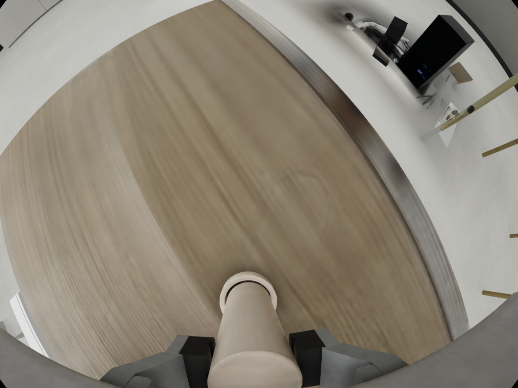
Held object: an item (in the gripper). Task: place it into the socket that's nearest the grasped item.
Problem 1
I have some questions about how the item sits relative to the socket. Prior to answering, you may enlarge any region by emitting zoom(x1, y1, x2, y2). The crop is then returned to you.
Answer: zoom(170, 228, 330, 388)
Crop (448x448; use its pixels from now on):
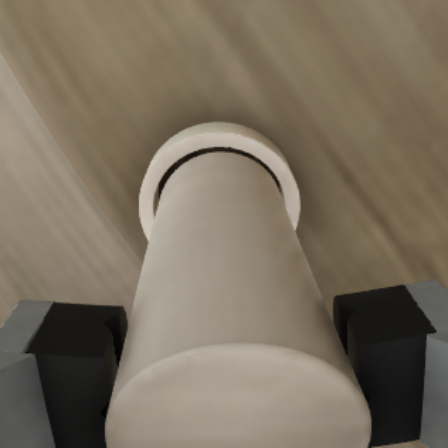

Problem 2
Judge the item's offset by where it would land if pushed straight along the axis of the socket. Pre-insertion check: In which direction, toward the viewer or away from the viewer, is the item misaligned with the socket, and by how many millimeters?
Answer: Toward the viewer, 1.7 mm

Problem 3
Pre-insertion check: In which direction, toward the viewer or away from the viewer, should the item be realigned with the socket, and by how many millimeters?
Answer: Away from the viewer, 1.7 mm

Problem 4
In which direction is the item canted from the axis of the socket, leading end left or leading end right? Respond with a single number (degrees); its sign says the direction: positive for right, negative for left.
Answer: 0

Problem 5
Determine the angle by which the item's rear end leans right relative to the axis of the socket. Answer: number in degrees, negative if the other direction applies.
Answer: 0

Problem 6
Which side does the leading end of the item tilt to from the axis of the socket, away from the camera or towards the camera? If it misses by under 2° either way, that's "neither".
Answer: neither

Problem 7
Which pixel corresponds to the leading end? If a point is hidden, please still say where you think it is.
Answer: [220, 208]

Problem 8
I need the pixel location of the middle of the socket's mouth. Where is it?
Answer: [219, 209]

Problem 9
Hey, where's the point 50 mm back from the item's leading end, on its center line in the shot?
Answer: [225, 303]

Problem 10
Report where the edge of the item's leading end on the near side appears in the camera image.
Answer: [218, 150]

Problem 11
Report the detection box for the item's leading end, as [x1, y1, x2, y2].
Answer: [159, 151, 280, 261]

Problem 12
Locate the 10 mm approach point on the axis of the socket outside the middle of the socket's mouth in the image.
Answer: [219, 222]

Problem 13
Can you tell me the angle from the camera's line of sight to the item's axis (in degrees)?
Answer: 19°

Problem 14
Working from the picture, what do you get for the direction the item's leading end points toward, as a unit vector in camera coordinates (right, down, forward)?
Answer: [-0.06, 0.15, 0.99]

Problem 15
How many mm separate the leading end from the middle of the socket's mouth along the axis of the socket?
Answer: 4.1 mm

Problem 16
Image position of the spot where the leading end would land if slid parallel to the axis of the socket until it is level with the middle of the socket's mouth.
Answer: [220, 203]

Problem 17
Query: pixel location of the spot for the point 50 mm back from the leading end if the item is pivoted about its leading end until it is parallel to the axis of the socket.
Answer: [224, 299]
